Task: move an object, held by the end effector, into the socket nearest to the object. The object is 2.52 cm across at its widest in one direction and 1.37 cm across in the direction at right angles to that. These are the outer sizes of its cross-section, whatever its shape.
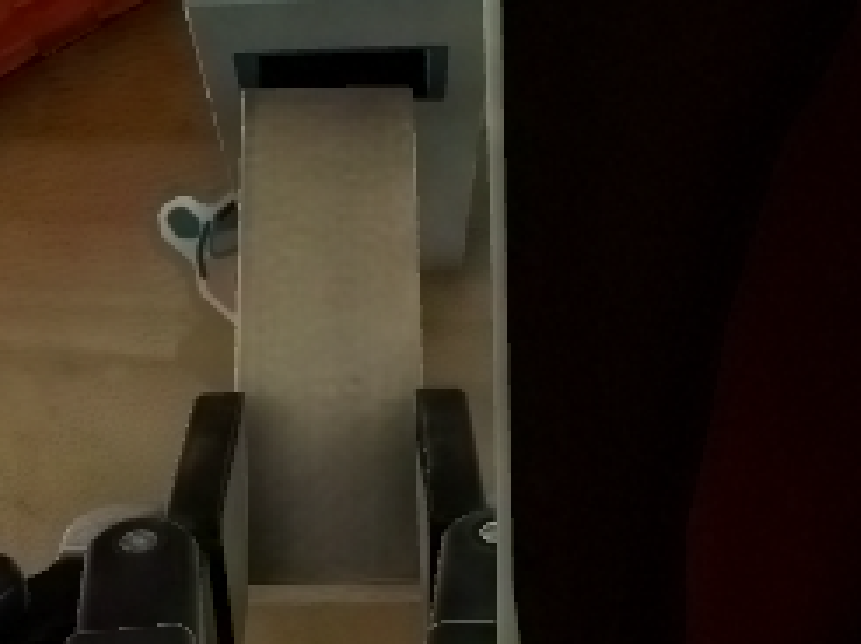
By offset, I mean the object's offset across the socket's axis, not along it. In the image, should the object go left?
No

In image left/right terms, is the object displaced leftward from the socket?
Yes

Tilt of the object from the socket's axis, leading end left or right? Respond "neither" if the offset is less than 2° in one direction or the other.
neither

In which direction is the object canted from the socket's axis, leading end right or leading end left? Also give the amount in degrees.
1° right

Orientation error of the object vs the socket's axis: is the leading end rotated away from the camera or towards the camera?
Away

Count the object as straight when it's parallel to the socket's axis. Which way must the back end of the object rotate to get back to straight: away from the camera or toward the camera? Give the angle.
Away from the camera, 4°

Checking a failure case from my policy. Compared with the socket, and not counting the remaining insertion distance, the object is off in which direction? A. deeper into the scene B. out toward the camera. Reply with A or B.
A

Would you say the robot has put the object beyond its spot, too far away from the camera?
Yes
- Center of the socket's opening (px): [342, 76]
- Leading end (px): [328, 109]
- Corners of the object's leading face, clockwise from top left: [242, 86], [413, 85], [409, 132], [248, 133]
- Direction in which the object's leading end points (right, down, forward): [-0.01, -0.95, 0.30]
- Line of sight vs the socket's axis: 61°
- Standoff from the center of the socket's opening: 2.3 mm
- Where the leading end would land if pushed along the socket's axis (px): [328, 96]
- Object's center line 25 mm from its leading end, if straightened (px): [332, 261]
